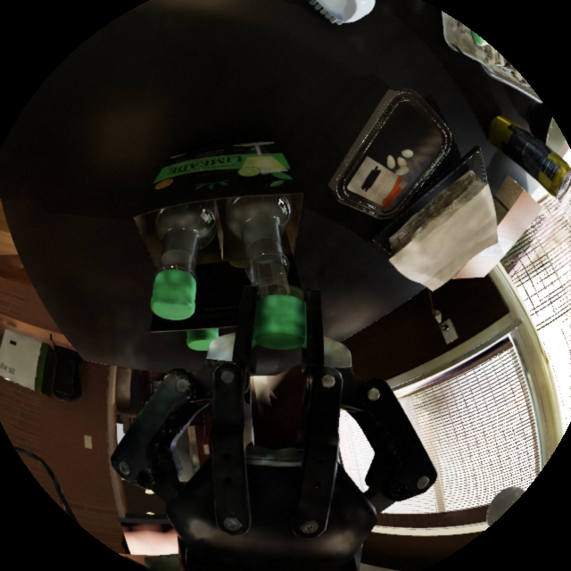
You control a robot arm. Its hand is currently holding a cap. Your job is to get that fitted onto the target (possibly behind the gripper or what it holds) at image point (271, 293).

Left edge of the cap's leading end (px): (256, 307)
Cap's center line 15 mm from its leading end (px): (280, 335)
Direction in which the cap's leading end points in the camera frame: [0.02, -0.83, 0.56]
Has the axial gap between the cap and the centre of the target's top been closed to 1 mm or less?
No
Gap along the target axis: 10 mm
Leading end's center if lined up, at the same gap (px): (274, 309)
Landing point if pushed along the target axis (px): (277, 291)
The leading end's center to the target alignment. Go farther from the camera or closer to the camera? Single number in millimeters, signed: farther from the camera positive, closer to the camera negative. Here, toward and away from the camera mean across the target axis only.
1
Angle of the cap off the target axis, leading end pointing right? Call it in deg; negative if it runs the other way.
12
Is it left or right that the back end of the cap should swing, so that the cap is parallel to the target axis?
Right
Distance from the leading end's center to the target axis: 4 mm
